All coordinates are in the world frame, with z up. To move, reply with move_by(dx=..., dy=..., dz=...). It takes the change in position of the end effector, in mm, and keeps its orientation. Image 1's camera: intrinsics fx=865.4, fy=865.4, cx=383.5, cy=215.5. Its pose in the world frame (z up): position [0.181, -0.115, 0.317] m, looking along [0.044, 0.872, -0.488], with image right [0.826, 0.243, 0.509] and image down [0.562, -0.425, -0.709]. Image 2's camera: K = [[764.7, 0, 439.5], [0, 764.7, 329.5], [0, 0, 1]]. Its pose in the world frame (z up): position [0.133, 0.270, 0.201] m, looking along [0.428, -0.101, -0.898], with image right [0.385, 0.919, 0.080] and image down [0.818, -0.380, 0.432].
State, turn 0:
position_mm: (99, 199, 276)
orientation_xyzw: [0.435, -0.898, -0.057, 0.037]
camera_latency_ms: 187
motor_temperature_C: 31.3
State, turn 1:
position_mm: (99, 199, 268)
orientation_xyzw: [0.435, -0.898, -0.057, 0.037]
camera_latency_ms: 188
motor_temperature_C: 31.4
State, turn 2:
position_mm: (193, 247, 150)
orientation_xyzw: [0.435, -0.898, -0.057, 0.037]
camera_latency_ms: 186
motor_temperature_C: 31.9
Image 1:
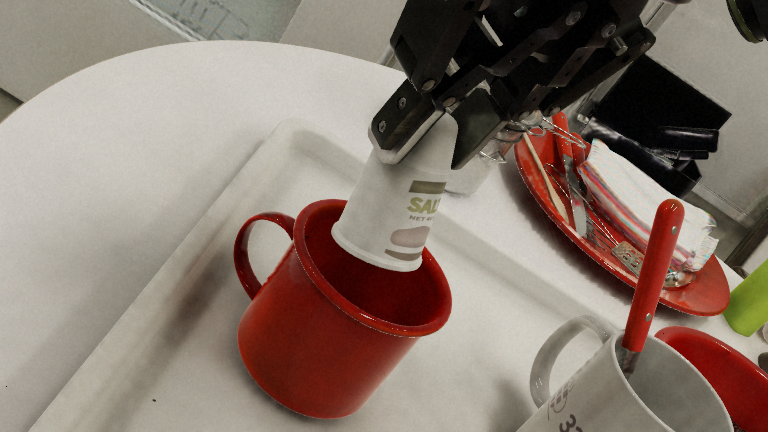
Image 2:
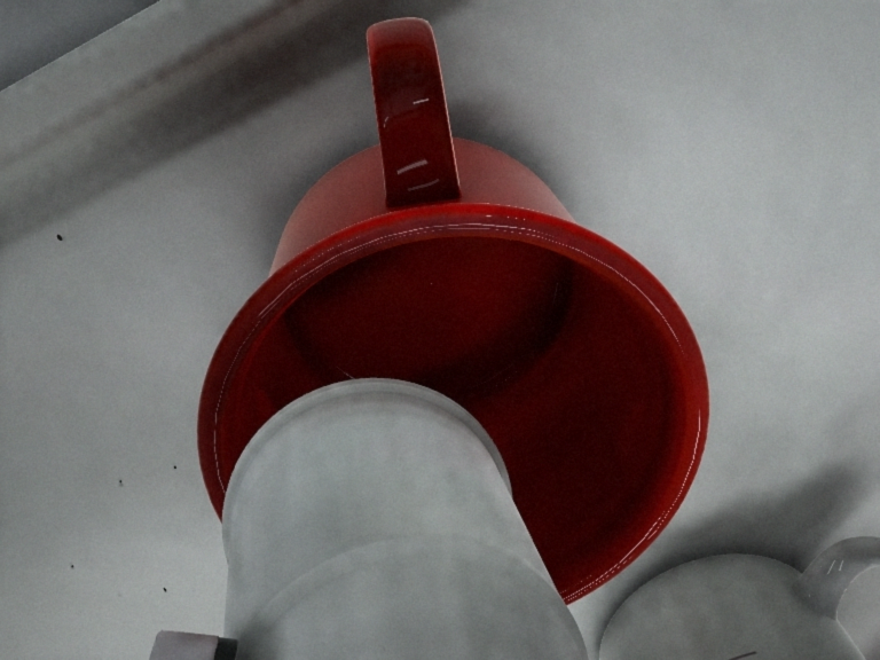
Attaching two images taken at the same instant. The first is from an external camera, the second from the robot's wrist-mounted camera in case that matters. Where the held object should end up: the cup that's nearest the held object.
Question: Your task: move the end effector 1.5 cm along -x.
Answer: move_by(dx=-15, dy=0, dz=0)
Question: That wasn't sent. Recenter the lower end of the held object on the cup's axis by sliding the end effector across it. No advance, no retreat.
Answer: move_by(dx=6, dy=15, dz=0)
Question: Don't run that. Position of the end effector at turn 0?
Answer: (99, 199, 276)
